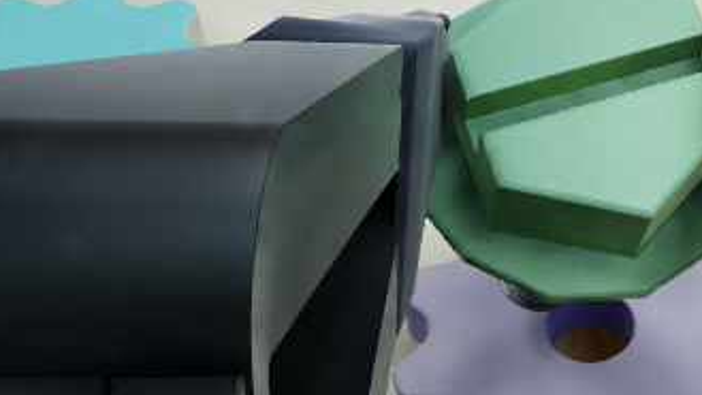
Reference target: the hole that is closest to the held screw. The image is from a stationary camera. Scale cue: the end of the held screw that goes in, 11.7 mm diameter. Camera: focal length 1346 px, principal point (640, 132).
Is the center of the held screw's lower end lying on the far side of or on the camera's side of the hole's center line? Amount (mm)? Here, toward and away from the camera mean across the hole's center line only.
far side, 3.3 mm

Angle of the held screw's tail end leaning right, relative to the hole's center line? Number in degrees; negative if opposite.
7

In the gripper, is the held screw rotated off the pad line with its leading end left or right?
left

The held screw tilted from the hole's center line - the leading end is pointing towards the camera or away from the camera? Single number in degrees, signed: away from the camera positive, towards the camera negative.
21

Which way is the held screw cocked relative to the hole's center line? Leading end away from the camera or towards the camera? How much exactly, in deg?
away, 21°

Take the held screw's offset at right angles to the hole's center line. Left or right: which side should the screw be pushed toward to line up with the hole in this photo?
right

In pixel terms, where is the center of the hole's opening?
(589, 324)

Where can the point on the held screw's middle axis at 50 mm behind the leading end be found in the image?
(582, 116)

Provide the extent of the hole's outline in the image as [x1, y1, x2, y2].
[545, 288, 634, 361]

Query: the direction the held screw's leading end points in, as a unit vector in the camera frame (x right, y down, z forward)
[-0.16, 0.39, 0.91]

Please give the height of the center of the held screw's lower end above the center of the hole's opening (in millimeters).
7.7 mm

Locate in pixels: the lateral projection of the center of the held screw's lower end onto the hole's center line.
(589, 288)

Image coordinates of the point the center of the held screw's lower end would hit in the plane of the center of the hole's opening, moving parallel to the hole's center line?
(538, 306)
